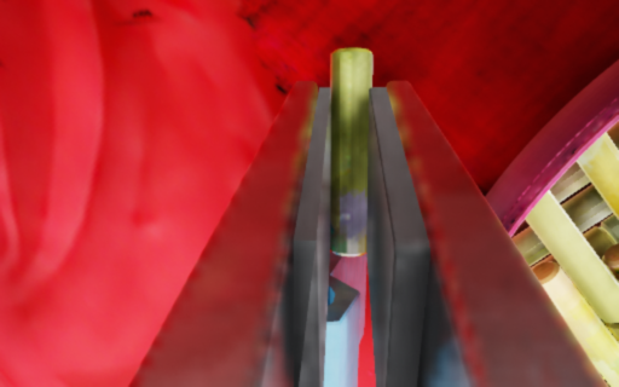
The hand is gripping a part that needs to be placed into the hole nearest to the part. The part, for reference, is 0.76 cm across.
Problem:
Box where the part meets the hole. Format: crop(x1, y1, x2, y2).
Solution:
crop(200, 70, 470, 340)
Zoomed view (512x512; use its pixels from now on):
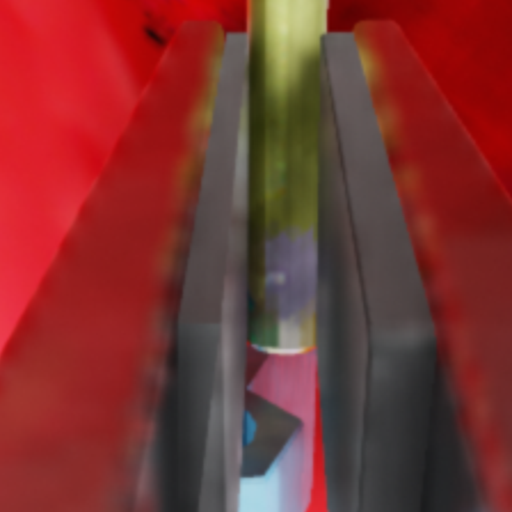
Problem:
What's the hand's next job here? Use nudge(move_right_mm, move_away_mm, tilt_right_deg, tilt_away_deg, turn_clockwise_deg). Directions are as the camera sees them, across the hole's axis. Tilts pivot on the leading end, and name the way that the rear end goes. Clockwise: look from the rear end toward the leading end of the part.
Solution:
nudge(-9.2, -6.6, 0, -9, 0)
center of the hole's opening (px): (188, 426)
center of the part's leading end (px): (284, 346)
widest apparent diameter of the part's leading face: 75 px
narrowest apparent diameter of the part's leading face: 19 px
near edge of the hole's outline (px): (184, 462)
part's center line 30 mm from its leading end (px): (287, 38)
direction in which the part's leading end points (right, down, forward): [0.00, 0.99, 0.13]
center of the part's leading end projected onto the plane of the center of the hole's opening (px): (282, 396)
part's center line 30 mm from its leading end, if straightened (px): (292, 38)
